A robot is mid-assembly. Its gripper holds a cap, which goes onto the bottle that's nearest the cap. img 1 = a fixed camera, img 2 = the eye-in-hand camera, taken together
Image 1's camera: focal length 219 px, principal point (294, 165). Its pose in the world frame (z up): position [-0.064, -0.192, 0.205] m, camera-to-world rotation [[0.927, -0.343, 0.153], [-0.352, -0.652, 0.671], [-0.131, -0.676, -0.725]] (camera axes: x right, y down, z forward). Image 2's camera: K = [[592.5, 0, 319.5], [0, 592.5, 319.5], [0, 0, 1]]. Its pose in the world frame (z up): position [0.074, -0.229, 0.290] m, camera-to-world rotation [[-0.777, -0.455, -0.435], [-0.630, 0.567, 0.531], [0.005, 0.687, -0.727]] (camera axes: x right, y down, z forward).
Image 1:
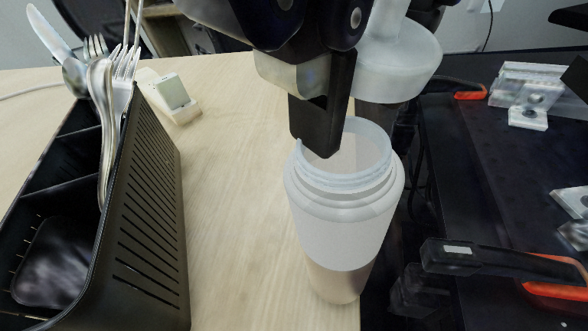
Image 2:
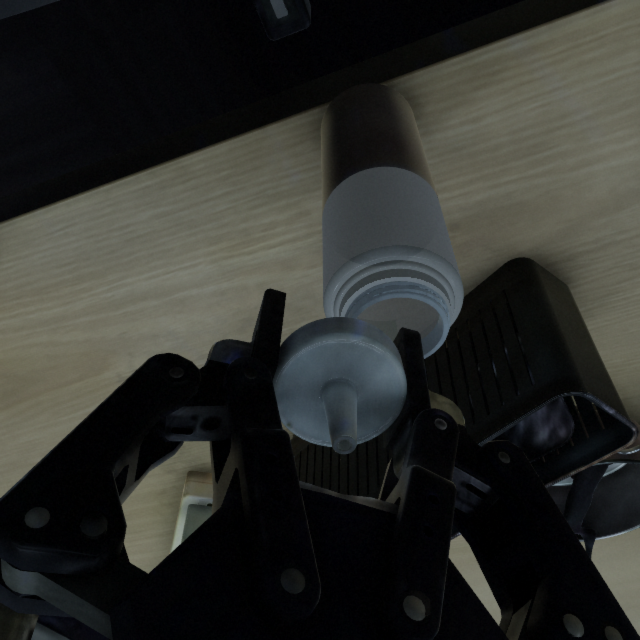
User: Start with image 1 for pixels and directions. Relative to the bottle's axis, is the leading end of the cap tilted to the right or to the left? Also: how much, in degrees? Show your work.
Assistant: Leading end at (367, 65)
10 mm back along its center line: (379, 35)
If it were straight, that would be at (371, 33)
The difference has a component of 8.9 px to the right
At about 3.38 px/mm, that's 8.9 / 3.38 = 2.6 mm
Its tail end leans asin(2.6 / 10) = 15° that way, so its leading end points to the left
Answer: 15 degrees left
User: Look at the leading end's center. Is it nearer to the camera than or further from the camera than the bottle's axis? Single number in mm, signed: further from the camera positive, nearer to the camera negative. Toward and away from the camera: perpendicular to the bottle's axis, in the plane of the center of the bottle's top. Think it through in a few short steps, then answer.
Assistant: Image 1: leading end at (367, 65), bottle at (341, 142)
Image 2: leading end at (337, 374), bottle at (397, 332)
Let g be the gap along the axis, d the offset away from image 1's camera, and s the offset to the right in image 1
s ≈ 6.9 mm
In image 1 it looks 26.8 mm out along the axis: 0.75 g + 0.66 d - 0.04 s = 26.8
In image 2 it looks -19.8 mm across the axis (right is positive): -0.99 d - 0.11 s = -19.8
Solving: g = 19.2 mm, d = 19.2 mm
Answer: 19.2
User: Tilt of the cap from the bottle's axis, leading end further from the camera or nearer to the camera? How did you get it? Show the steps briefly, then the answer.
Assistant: Leading end at (367, 65)
10 mm back along its center line: (379, 35)
If it were straight, that would be at (371, 33)
The difference has a component of 1.2 px nearer to the camera
At about 1.11 px/mm, that's 1.2 / 1.11 = 1.1 mm
Its tail end leans asin(1.1 / 10) = 6° that way, so its leading end points further from the camera
Answer: further
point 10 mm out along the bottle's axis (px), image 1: (342, 119)
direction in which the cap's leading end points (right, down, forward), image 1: [-0.10, 0.55, 0.83]
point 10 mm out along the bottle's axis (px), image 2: (400, 354)
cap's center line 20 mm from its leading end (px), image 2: (341, 413)
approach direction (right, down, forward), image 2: [-0.01, -0.69, 0.73]
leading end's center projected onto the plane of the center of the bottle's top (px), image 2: (335, 330)
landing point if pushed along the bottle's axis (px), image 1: (362, 112)
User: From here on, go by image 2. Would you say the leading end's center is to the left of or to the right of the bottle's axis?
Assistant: left
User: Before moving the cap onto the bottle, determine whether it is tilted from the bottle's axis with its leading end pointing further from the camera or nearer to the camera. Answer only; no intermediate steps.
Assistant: further
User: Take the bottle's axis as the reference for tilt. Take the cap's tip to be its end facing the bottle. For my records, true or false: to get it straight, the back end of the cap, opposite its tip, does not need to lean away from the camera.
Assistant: False
